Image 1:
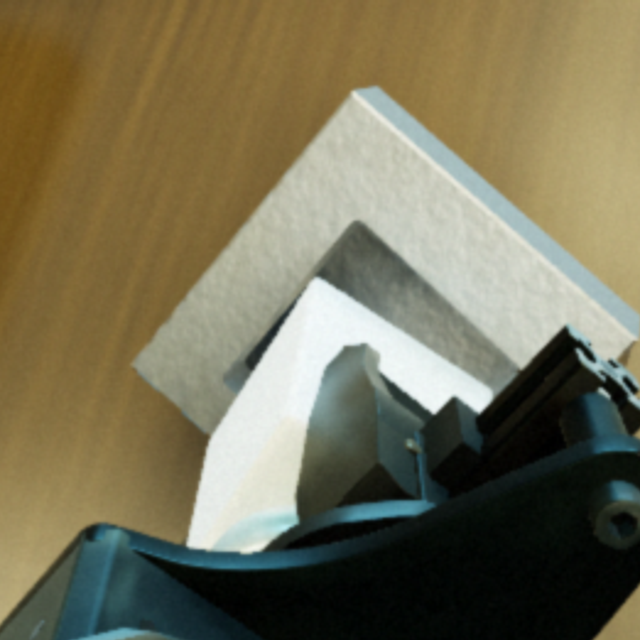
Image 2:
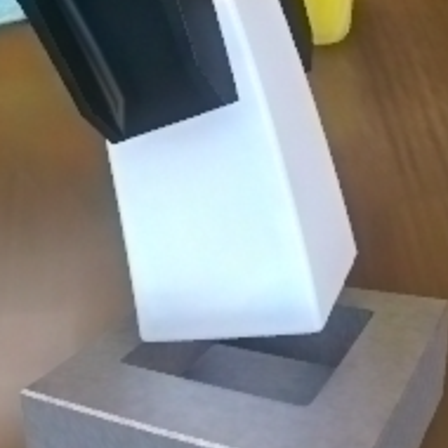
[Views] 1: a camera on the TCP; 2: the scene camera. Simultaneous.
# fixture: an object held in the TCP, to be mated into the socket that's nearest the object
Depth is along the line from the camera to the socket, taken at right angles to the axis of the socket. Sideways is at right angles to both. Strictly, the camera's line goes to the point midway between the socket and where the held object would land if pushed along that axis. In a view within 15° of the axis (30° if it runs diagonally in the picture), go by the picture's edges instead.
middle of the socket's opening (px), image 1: (368,375)
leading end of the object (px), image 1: (348,417)
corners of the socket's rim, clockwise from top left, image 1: (355,216), (528,368), (379,527), (216,382)
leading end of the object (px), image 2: (256,298)
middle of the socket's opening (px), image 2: (253,336)
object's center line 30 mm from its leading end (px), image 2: (218,144)
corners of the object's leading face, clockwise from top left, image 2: (205,272), (359,253), (322,334), (137,346)
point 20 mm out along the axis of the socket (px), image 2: (250,232)
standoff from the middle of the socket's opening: 4.6 mm
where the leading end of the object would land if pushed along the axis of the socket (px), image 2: (256,321)
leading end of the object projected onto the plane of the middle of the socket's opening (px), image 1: (354,410)
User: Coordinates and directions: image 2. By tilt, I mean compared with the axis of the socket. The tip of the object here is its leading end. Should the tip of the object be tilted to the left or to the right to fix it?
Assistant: The tip should be tilted to the left.
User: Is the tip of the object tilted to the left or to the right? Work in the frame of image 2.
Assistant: The tip is tilted to the right.
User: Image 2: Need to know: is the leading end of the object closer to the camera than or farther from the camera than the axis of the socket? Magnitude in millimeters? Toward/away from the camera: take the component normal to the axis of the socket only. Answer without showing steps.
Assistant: farther, 6.5 mm
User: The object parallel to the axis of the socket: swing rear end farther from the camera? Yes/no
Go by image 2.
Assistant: no
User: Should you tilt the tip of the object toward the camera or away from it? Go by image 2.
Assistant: away
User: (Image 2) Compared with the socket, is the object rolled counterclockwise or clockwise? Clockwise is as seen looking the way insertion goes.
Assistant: counterclockwise
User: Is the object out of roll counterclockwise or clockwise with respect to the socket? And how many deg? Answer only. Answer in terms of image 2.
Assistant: counterclockwise, 7°
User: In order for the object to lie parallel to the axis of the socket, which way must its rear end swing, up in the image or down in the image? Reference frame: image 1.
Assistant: up
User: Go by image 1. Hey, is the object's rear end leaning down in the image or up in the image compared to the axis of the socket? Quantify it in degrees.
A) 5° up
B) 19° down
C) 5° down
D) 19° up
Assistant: C
